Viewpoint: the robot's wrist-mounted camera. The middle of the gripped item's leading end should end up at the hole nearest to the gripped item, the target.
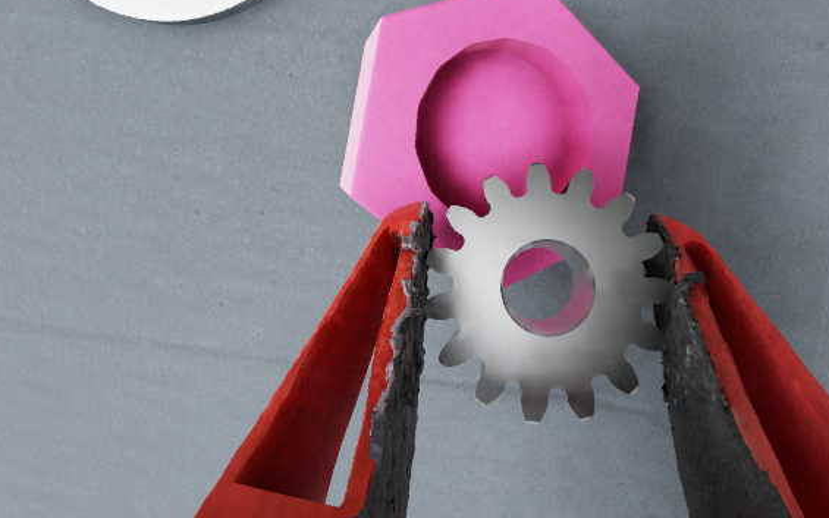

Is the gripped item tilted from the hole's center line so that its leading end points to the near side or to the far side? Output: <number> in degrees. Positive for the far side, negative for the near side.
+25

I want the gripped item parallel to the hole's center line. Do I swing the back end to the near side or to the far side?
far side

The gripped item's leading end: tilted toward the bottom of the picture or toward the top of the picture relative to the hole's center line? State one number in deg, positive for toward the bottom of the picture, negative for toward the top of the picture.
+7

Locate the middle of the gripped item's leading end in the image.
x=537, y=283

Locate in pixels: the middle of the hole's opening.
x=510, y=135

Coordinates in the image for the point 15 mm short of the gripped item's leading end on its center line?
x=543, y=285

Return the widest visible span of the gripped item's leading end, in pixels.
203

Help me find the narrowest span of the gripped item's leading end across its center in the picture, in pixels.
195

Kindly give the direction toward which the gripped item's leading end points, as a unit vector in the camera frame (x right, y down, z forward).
[0.01, 0.20, 0.98]

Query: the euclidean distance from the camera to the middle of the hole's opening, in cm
12.3 cm

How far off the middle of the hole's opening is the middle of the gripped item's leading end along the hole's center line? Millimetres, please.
16.4 mm

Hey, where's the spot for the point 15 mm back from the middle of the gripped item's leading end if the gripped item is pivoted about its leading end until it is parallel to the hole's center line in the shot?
x=572, y=303
